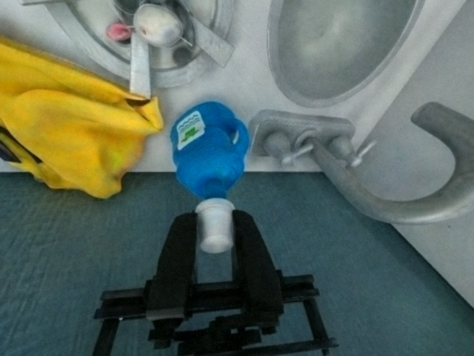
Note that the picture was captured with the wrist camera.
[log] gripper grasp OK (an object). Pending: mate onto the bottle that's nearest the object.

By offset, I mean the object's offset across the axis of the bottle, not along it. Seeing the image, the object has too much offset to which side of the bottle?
The left
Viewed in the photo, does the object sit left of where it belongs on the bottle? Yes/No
Yes
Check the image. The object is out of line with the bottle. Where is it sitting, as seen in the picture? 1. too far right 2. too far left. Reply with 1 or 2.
2
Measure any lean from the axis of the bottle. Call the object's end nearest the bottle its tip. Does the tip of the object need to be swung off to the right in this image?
No.
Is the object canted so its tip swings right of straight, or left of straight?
Right
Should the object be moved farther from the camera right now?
Yes
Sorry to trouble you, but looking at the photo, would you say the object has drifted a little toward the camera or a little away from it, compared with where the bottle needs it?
toward
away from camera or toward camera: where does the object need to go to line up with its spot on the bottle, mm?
away from camera, 3 mm
